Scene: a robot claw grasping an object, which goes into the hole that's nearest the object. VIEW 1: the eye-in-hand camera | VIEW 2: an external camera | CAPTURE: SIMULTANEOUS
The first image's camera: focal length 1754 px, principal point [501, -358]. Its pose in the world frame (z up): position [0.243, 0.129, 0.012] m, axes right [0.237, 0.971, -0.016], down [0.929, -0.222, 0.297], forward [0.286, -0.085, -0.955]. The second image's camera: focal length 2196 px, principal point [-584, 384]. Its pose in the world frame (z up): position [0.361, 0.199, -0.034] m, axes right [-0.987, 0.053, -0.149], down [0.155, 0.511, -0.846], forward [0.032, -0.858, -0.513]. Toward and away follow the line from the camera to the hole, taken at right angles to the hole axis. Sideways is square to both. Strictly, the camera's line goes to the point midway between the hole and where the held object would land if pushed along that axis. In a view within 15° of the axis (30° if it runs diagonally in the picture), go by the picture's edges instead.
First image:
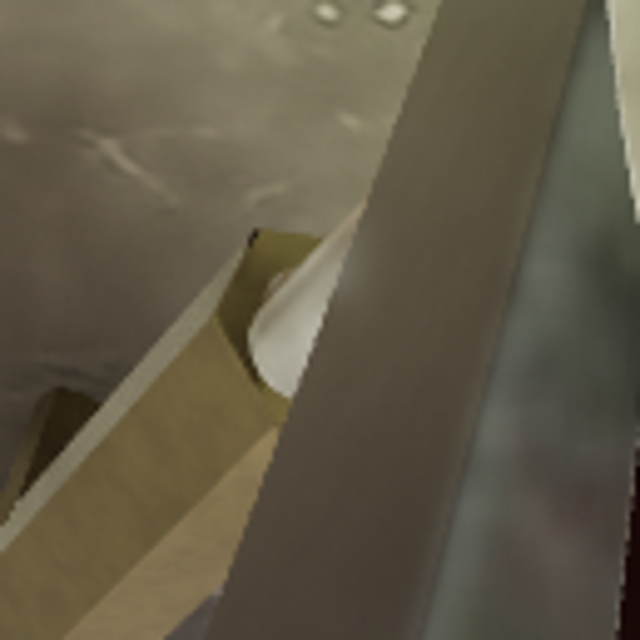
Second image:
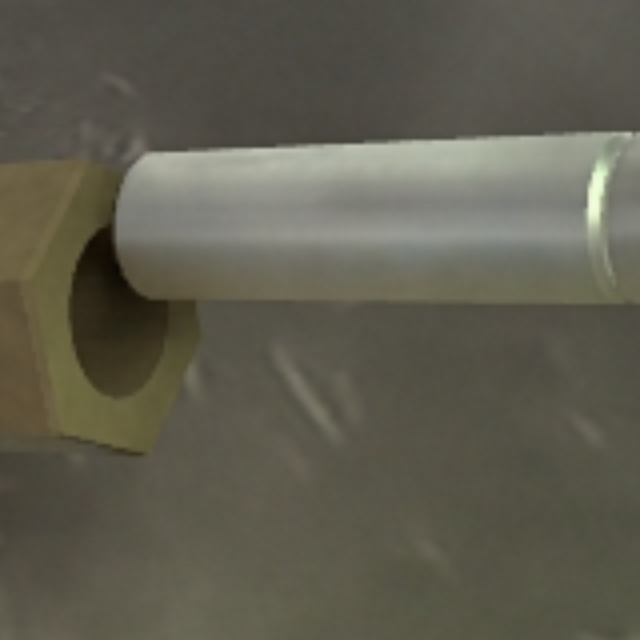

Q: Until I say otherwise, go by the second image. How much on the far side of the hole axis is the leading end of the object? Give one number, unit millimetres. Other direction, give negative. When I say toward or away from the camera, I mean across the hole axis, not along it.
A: -0.1

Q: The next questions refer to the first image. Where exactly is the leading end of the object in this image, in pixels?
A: [293, 353]

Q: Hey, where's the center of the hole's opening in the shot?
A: [319, 326]

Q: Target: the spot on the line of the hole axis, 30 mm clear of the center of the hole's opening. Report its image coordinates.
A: [527, 111]

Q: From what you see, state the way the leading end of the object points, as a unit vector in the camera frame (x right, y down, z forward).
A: [-0.53, 0.69, 0.50]

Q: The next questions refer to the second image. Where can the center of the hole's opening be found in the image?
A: [120, 310]

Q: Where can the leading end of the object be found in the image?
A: [143, 226]

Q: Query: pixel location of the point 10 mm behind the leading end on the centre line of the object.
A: [317, 223]

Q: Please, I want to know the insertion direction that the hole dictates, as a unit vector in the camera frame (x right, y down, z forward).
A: [-0.65, -0.02, 0.76]

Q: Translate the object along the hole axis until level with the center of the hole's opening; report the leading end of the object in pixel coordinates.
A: [117, 227]

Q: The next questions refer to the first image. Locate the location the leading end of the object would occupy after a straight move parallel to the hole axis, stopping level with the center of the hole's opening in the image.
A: [284, 364]

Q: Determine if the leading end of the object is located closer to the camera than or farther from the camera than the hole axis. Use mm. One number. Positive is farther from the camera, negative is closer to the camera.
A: -4.6

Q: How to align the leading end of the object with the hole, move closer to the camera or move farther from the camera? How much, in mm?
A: 4.6 mm farther
